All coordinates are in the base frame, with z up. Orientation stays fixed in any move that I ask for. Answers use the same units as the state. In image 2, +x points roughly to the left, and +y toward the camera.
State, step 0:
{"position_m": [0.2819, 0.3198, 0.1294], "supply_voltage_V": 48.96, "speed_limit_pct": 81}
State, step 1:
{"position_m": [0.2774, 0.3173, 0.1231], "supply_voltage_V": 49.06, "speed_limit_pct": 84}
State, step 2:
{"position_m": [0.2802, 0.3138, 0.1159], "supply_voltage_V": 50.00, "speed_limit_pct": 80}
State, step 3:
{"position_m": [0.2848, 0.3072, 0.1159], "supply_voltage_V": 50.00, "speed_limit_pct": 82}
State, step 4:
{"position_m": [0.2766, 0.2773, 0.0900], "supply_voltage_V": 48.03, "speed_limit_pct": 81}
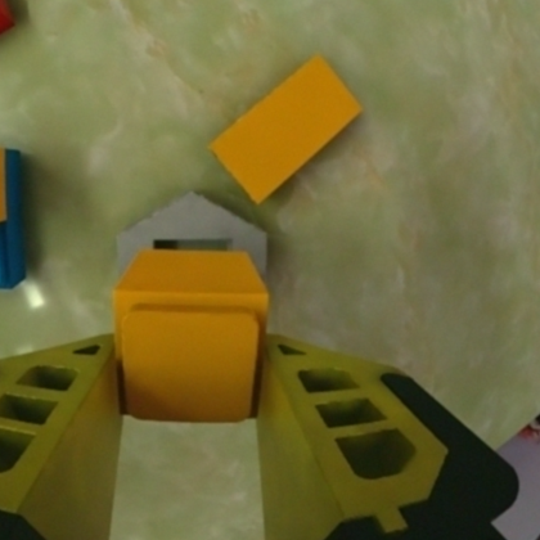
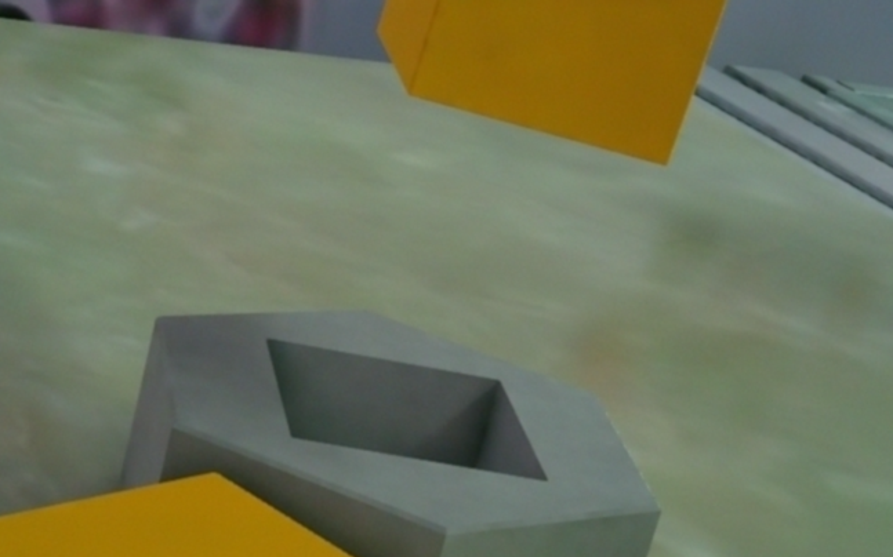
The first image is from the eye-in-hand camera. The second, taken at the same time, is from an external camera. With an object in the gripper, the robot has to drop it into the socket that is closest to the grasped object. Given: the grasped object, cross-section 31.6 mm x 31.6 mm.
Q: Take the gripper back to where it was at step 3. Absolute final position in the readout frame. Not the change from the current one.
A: [0.2848, 0.3072, 0.1159]
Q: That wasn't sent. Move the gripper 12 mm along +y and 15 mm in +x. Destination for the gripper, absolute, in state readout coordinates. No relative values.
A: [0.2916, 0.2893, 0.0900]
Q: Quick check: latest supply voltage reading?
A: 48.03 V
